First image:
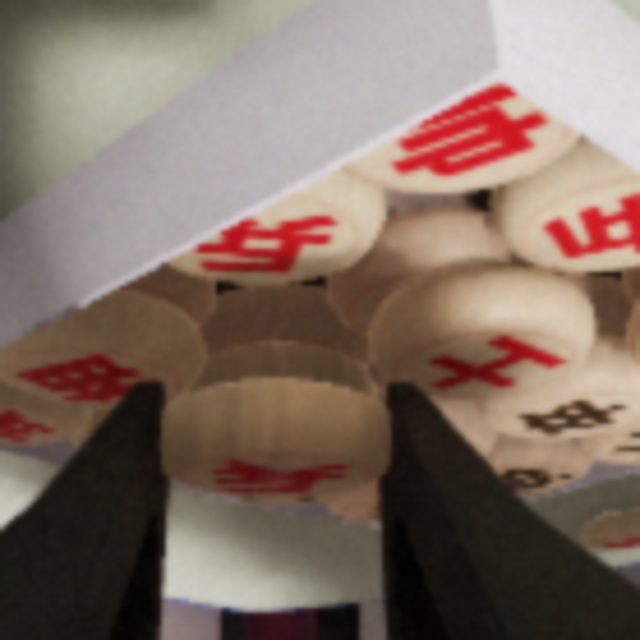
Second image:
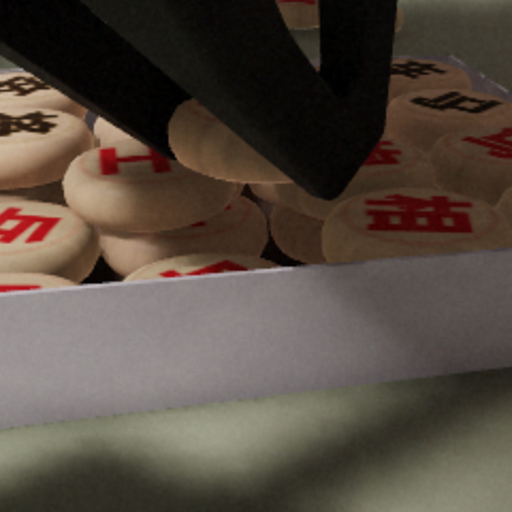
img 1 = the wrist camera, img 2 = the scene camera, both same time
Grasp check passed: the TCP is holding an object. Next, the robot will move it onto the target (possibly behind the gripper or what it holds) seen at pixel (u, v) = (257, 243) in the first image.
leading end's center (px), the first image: (275, 408)
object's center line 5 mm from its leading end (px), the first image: (275, 451)
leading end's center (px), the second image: (264, 160)
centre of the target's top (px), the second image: (209, 283)
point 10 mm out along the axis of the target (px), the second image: (207, 214)
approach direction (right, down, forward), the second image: [-0.03, 0.93, 0.36]
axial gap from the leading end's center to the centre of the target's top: 13.3 mm
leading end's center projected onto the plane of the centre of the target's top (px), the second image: (265, 246)
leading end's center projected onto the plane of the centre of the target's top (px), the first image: (275, 299)
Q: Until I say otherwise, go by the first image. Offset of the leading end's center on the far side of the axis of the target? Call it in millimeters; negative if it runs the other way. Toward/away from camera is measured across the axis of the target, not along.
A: 14.6
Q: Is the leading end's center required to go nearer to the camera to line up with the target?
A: yes
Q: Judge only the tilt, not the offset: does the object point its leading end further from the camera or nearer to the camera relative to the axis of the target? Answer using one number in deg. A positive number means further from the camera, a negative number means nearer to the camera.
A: -1
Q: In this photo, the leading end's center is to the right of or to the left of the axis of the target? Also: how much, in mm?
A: right, 2.0 mm
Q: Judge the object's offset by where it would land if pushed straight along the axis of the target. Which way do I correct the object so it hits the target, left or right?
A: left
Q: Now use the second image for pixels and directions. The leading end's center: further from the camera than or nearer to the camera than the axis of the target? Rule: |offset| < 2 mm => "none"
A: further
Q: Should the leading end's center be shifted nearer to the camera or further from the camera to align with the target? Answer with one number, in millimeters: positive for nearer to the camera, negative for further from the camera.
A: 12.4
